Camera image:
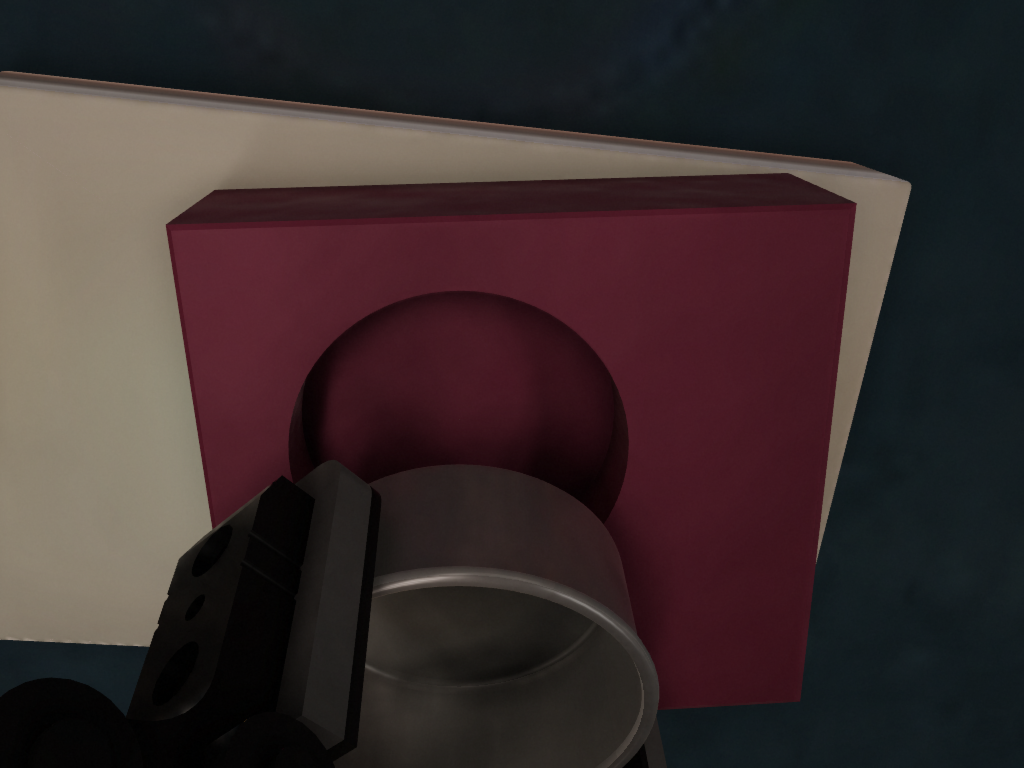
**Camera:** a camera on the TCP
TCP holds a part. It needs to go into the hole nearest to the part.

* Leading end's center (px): [460, 583]
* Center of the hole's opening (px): [460, 455]
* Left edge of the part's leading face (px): [296, 586]
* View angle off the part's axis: 48 deg
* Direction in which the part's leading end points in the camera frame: [-0.03, -0.58, 0.81]
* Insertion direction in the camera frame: [-0.06, -0.36, 0.93]
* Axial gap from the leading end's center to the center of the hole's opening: 8.0 mm
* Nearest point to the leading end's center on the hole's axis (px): [461, 480]
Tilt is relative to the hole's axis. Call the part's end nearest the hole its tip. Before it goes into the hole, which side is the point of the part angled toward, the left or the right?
It's angled toward the right.
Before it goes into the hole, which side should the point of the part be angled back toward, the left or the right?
It should be angled back toward the left.
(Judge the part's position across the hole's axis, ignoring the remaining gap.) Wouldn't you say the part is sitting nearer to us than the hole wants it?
No
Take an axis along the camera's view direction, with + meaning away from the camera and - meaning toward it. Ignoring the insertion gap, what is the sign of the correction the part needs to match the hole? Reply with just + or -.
-
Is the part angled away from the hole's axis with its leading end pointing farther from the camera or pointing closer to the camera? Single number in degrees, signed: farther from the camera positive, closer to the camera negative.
-15
